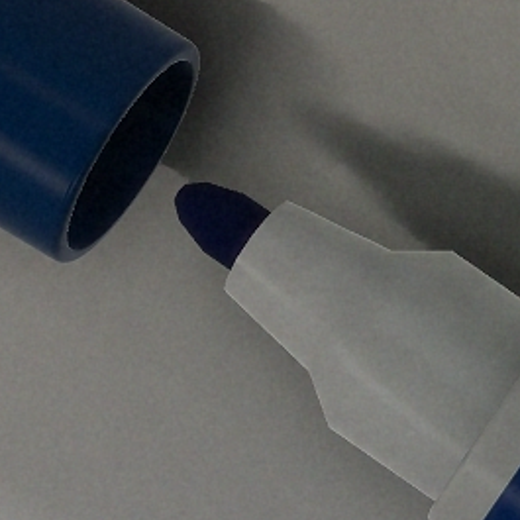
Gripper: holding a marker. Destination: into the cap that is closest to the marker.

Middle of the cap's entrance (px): [131, 156]
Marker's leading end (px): [178, 191]
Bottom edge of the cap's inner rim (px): [73, 249]
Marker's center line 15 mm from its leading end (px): [378, 329]
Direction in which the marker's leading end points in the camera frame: [-0.82, -0.57, 0.02]
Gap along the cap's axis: 4.2 mm
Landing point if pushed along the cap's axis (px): [119, 155]
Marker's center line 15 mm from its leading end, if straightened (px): [387, 318]
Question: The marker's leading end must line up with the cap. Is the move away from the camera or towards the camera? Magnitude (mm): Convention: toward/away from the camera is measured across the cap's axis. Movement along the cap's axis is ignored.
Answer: 2.8 mm away
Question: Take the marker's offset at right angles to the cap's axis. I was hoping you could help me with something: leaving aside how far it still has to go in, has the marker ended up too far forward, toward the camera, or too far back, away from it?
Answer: forward
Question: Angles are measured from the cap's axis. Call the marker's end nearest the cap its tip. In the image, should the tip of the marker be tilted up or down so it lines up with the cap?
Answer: down
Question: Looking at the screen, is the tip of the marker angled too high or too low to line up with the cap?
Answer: Too high
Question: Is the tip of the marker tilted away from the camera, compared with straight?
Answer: Yes
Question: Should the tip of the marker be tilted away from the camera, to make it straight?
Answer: No
